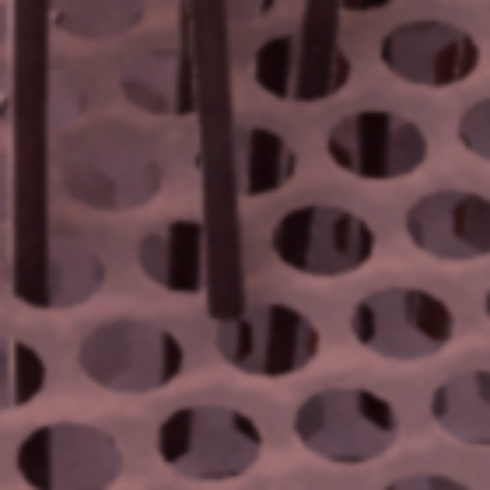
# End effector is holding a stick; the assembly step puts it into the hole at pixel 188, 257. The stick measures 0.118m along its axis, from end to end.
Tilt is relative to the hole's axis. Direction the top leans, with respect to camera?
Away from the camera.
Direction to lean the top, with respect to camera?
Toward the camera.
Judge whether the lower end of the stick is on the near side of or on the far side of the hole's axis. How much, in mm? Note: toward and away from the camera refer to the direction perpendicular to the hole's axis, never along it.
near side, 6 mm
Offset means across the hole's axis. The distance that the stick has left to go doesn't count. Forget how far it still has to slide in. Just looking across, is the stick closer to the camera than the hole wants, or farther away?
closer
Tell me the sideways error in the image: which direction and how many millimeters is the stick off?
Right, 3 mm
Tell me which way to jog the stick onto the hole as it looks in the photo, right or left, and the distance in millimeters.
Left, 3 millimeters
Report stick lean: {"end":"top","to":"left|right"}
{"end":"top","to":"left"}
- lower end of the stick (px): [226, 308]
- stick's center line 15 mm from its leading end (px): [217, 156]
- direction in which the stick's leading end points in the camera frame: [0.03, 0.79, 0.61]
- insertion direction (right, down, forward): [-0.06, 0.73, 0.68]
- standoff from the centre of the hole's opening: 0 mm
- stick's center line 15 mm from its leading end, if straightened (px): [234, 168]
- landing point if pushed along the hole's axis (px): [226, 311]
